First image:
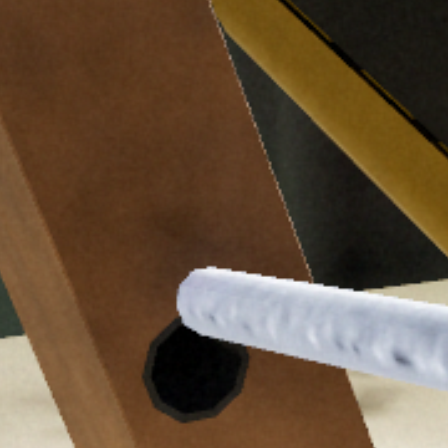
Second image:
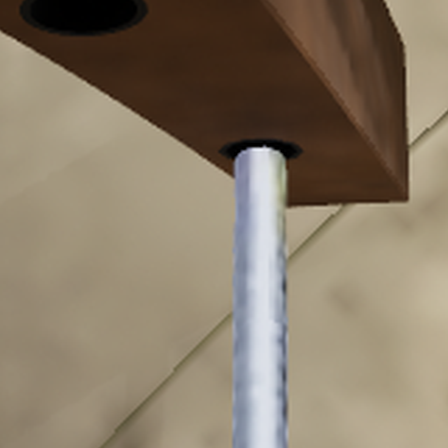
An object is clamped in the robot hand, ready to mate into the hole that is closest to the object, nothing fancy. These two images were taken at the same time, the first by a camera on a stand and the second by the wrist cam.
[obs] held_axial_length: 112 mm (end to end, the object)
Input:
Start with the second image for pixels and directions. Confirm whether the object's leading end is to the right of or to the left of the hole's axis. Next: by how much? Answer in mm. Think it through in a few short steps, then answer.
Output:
Leading end at (260, 156), hole at (261, 151)
Gap along the axis ≈ 3.1 mm
Pushed straight in, it lands at (260, 133)
Its miss has a component of 1.3 px to the left
Scale that way ≈ 7.95 px/mm
Offset = 1.3 / 7.95 = 0.2 mm
=> 0.2 mm left

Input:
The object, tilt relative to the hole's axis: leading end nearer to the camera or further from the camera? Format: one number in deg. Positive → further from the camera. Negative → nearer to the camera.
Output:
+11

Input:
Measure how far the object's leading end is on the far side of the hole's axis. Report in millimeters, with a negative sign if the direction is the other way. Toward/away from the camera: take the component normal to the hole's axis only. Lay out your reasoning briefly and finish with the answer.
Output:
The second image: leading end at (260, 156), hole at (261, 151)
The first image: leading end at (204, 300), hole at (196, 367)
Let g be the gap along the axis, d the offset away from the second image's camera, and s the offset to the right in the second image
s ≈ -0.2 mm
In the second image it looks 0.7 mm out along the axis: 0.95 g + 0.31 d = 0.7
In the first image it looks -5.5 mm across the axis (down is positive): 0.74 d - 0.67 s = -5.5
Solving: g = 3.2 mm, d = -7.6 mm
=> -7.6

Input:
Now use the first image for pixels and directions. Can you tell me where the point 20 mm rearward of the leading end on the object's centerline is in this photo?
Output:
(290, 317)

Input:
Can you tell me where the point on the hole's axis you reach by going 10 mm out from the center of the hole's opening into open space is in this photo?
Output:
(238, 398)

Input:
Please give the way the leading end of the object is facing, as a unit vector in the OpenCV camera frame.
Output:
[-0.38, -0.06, 0.92]

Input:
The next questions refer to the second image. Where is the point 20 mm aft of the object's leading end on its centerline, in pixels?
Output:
(260, 306)

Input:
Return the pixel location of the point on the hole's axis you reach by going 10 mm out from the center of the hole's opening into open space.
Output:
(261, 222)

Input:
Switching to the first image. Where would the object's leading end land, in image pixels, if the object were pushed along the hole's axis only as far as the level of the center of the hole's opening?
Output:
(191, 292)
